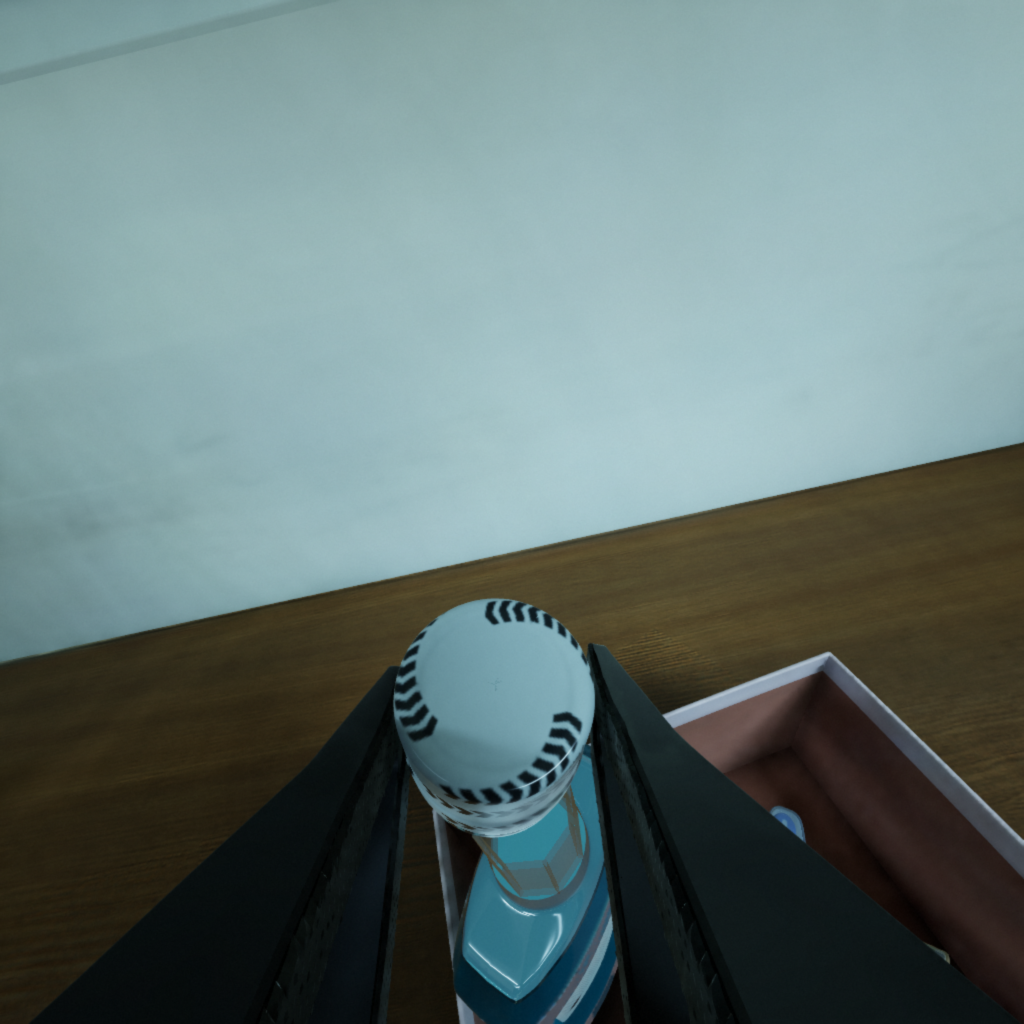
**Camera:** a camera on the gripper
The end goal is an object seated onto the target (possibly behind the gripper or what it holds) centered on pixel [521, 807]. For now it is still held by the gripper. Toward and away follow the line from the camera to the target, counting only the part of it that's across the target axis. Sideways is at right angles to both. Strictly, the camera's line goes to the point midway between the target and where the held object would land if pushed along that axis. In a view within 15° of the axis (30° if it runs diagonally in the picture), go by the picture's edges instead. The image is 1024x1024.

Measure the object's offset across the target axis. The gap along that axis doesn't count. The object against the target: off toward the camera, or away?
away

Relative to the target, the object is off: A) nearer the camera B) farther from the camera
B

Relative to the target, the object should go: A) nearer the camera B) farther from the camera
A

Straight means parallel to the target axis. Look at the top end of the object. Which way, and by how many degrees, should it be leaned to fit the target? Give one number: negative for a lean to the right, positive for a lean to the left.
+6°

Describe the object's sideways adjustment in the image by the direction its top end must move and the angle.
Left, 6°

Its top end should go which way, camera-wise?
Away from the camera.

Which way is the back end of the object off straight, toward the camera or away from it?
Toward the camera, by 14°.

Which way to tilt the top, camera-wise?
Away from the camera.
